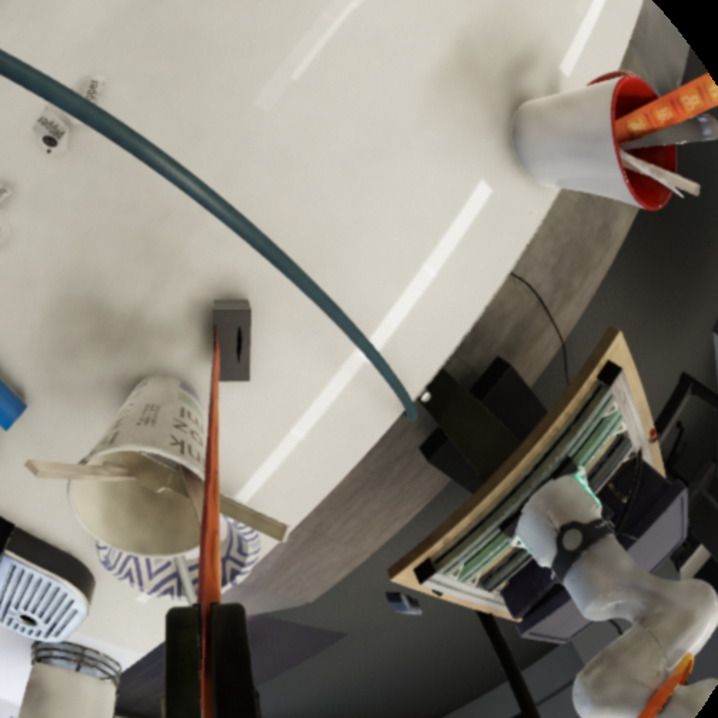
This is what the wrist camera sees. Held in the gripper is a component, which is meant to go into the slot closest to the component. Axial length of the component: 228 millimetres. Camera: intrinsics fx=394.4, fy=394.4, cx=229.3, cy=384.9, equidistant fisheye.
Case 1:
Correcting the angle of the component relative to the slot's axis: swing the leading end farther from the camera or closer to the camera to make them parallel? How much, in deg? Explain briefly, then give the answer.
Leading end at [216, 343]
50 mm back along its center line: [215, 373]
If it were straight, that would be at [215, 376]
The difference has a component of 2.5 px closer to the camera
At about 1.68 px/mm, that's 2.5 / 1.68 = 1.5 mm
Its tail end leans asin(1.5 / 50) = 2° that way, so its leading end points farther from the camera
So: Closer, 2 deg
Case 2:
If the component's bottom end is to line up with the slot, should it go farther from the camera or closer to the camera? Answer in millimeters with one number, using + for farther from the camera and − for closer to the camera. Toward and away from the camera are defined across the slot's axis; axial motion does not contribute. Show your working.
Leading end at [216, 343], slot at [239, 345]
Gap along the axis ≈ 1.7 mm
Pushed straight in, it lands at [216, 342]
Its miss has a component of 4.3 px closer to the camera
Scale that way ≈ 1.41 px/mm
Offset = 4.3 / 1.41 = 3.0 mm
So: 3.0
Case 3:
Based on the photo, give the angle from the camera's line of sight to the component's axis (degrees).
19 deg
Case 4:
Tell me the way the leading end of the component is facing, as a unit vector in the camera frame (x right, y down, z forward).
[-0.02, -0.42, 0.91]
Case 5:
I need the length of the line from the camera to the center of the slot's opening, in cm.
26.1 cm
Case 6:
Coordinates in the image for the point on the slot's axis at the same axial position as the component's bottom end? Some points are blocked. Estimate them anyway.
[239, 346]
